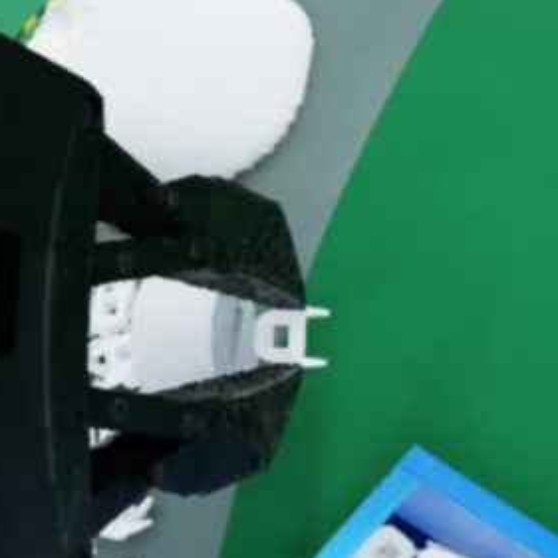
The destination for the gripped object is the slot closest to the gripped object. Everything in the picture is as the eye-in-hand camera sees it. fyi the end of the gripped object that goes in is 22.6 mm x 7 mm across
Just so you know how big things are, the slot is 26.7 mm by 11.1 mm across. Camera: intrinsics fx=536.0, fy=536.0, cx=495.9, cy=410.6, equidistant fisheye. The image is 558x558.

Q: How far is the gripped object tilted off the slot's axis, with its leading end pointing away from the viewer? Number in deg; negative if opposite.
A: 16

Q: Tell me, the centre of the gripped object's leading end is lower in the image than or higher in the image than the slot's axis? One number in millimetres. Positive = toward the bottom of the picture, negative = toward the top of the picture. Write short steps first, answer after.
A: Leading end at (258, 336), slot at (235, 334)
Gap along the axis ≈ 15.4 mm
Pushed straight in, it lands at (223, 335)
Its miss has a component of 1.1 px toward the bottom of the picture
Scale that way ≈ 2.41 px/mm
Offset = 1.1 / 2.41 = 0.5 mm
Answer: 0.5

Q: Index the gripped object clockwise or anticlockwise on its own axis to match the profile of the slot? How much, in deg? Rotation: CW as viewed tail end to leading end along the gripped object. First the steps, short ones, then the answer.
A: Across its leading end, its midline runs from (257, 354) to (259, 317)
Matched to the slot, that would run from (254, 353) to (262, 319)
So it's rolled about 18° anticlockwise
Answer: clockwise, 18°
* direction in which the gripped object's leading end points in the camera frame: [-0.99, -0.07, 0.12]
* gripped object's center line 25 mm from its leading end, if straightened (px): (318, 338)
